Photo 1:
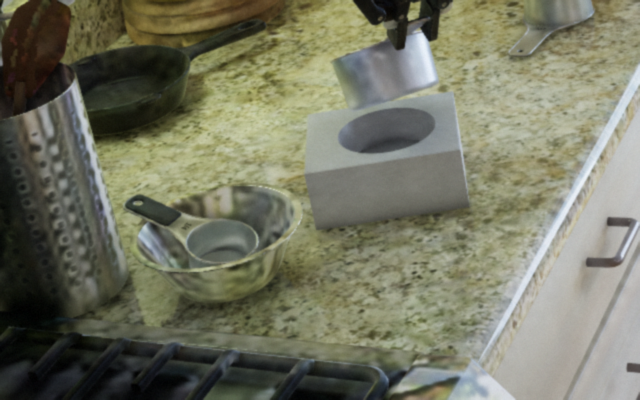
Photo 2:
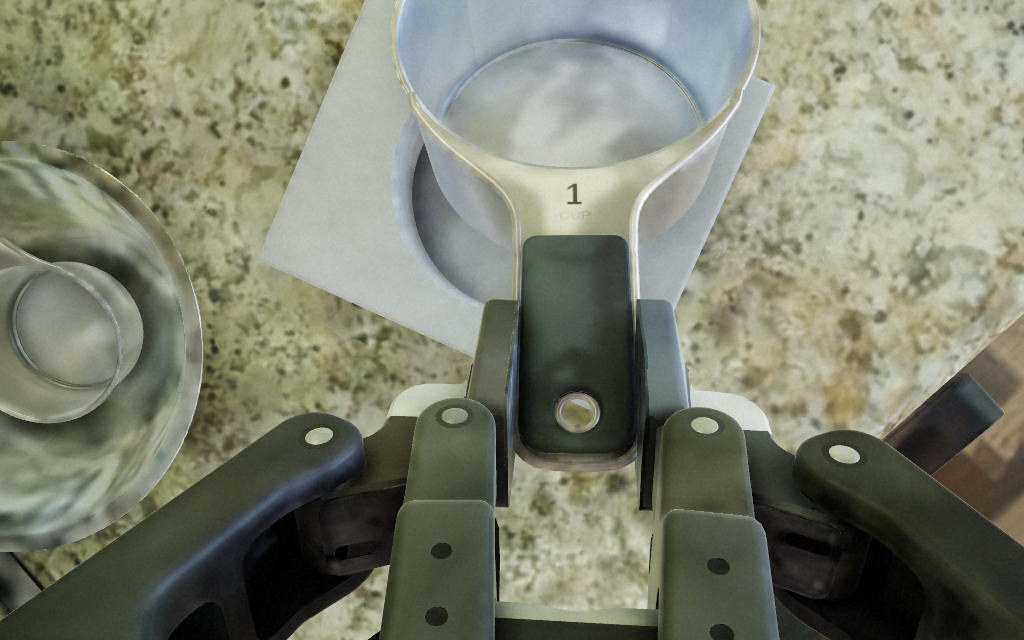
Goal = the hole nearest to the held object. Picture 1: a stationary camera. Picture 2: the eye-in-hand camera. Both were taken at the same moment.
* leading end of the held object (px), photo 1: (394, 98)
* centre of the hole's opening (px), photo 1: (386, 130)
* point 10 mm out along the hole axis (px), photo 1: (384, 119)
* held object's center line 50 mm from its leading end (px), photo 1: (377, 42)
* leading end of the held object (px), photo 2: (570, 142)
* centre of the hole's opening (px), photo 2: (521, 182)
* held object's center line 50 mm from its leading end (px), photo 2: (573, 7)
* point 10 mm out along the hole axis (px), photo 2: (519, 177)
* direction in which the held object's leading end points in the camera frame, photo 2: [0.05, 0.43, 0.90]
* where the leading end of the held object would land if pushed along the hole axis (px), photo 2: (571, 155)
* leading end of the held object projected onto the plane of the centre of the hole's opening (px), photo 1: (399, 120)
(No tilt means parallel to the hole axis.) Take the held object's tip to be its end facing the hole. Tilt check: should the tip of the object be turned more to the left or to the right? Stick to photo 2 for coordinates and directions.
right
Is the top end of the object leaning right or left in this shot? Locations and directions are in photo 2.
Right.
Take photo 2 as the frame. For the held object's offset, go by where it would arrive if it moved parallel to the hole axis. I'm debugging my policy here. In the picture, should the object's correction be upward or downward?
Downward
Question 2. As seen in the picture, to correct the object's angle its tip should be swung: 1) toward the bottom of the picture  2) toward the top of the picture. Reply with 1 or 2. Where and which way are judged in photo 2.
2
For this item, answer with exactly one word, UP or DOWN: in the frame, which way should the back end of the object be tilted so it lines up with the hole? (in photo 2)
DOWN
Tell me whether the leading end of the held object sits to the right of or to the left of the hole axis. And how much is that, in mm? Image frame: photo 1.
right, 11.9 mm
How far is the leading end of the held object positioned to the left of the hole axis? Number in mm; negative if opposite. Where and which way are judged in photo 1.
-11.9
